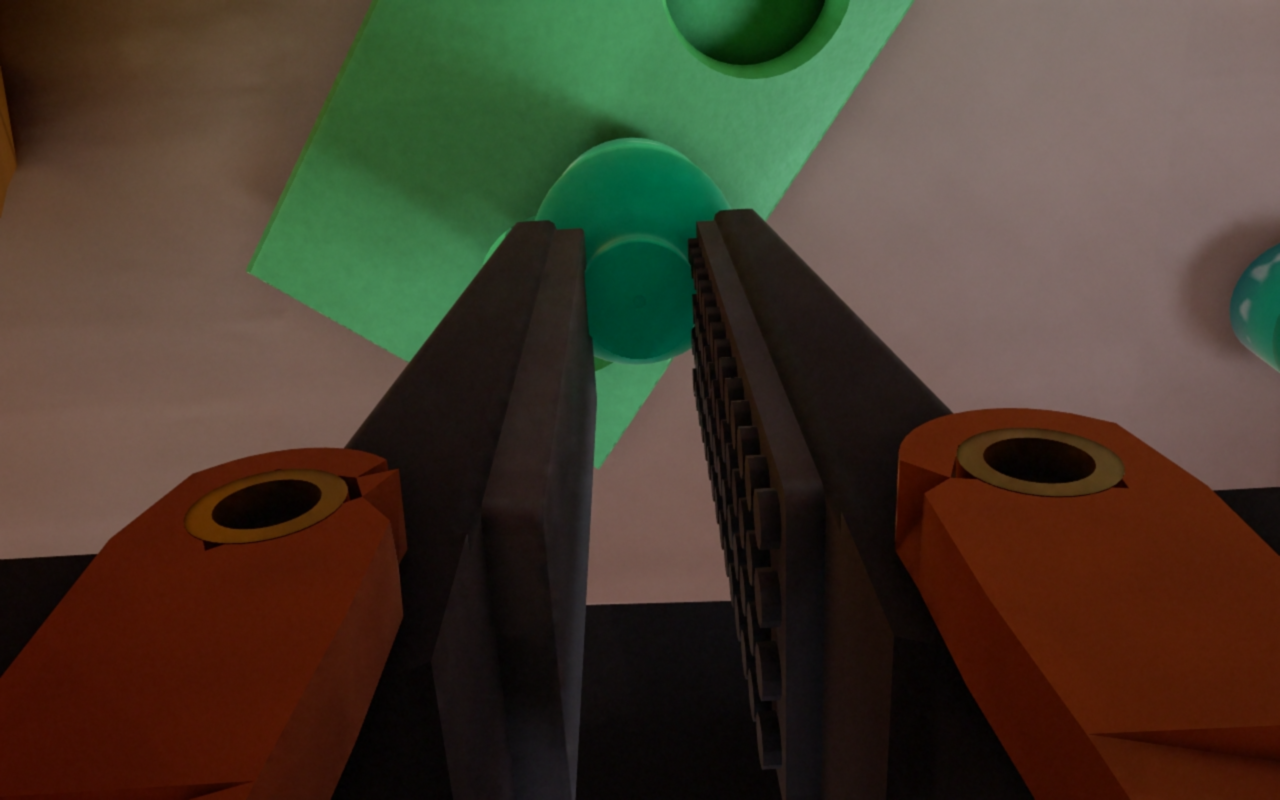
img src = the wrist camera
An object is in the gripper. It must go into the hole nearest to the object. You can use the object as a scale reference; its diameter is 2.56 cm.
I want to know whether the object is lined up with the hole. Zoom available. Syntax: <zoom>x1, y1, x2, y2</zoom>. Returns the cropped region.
<zoom>340, 0, 1020, 680</zoom>
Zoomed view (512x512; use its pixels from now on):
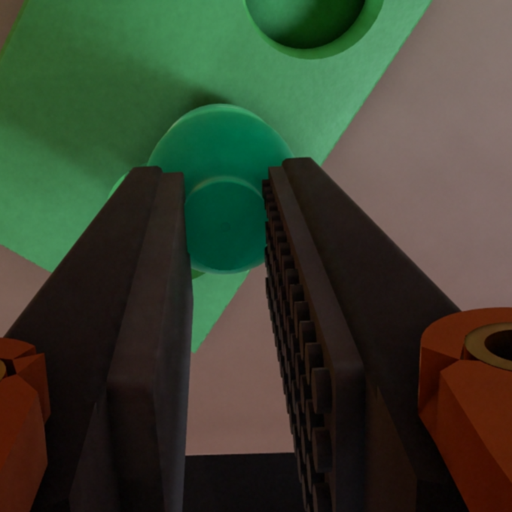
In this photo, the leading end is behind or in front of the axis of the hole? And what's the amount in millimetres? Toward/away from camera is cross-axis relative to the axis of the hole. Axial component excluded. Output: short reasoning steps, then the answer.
Leading end at (220, 168), hole at (167, 223)
Gap along the axis ≈ 10.4 mm
Pushed straight in, it lands at (222, 156)
Its miss has a component of 80.5 px toward the viewer
Scale that way ≈ 4.8 px/mm
Offset = 80.5 / 4.8 = 16.8 mm
Answer: in front, 16.8 mm
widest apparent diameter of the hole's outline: 129 px
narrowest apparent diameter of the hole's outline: 122 px
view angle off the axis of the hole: 18 degrees
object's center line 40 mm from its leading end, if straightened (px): (207, 233)
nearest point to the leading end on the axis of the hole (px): (161, 239)
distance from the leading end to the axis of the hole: 18.1 mm
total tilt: 4 degrees
